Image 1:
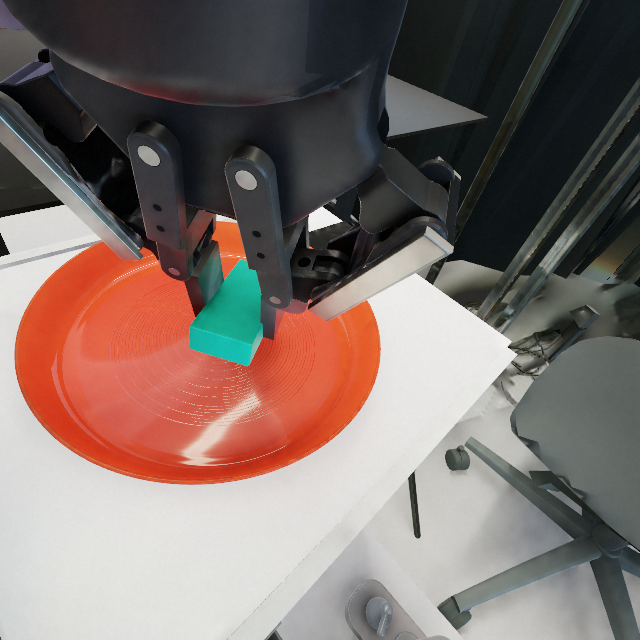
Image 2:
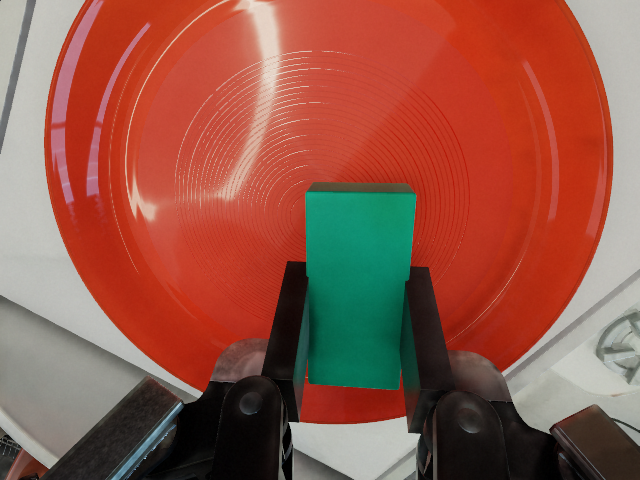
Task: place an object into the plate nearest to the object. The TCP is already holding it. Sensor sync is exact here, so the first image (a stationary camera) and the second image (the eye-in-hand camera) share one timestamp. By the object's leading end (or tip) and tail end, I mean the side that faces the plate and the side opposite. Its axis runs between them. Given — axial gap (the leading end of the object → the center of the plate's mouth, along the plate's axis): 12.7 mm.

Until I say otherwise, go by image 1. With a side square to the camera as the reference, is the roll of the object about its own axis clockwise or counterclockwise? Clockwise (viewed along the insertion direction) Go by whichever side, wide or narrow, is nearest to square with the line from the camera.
Clockwise

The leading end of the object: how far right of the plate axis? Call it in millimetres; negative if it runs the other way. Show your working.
Leading end at [242, 318], plate at [219, 315]
Gap along the axis ≈ 12.7 mm
Pushed straight in, it lands at [241, 334]
Its miss has a component of 22.9 px right
Scale that way ≈ 1.9 px/mm
Offset = 22.9 / 1.9 = 12.1 mm
Answer: 12.1

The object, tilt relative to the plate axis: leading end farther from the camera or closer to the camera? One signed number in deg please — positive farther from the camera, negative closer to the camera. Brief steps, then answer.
If it were straight, the object would be seen about 44° from end-on
It's seen about 49° from end-on
Its tail end leans 49 - 44 = 5° farther from the camera, so its leading end points closer to the camera
Answer: -5

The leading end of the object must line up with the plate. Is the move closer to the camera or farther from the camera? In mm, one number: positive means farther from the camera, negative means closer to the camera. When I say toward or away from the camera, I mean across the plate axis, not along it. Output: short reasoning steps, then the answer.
Image 1: leading end at [242, 318], plate at [219, 315]
Image 2: leading end at [356, 277], plate at [310, 235]
Let g be the gap along the axis, d the offset away from image 1's camera, and s the offset to the right in image 1
s ≈ 12.1 mm
In image 1 it looks -1.0 mm out along the axis: 0.7 g + 0.71 d - 0.03 s = -1.0
In image 2 it looks 9.0 mm out along the axis: 0.41 g - 0.75 d - 0.52 s = 9.0
Solving: g = 12.7 mm, d = -13.4 mm
Answer: 13.4

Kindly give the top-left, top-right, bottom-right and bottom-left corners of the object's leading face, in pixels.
[238, 279], [284, 293], [248, 367], [188, 349]

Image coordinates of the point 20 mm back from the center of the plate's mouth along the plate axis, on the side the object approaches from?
[220, 288]

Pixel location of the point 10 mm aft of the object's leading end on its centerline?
[244, 303]

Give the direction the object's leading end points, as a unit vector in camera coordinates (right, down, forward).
[-0.21, 0.75, 0.63]

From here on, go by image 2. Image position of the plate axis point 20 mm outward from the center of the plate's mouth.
[302, 262]

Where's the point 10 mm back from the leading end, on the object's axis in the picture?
[356, 292]

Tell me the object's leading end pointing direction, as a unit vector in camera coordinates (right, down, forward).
[0.10, -0.33, 0.94]

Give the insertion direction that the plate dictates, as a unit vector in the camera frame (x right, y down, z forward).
[0.08, -0.40, 0.91]

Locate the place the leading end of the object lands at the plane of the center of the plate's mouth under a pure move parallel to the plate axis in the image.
[356, 259]

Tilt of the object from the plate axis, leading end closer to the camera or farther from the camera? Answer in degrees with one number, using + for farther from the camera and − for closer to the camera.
5

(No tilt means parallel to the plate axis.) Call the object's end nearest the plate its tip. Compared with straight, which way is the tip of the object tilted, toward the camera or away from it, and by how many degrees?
Away from the camera, 5°
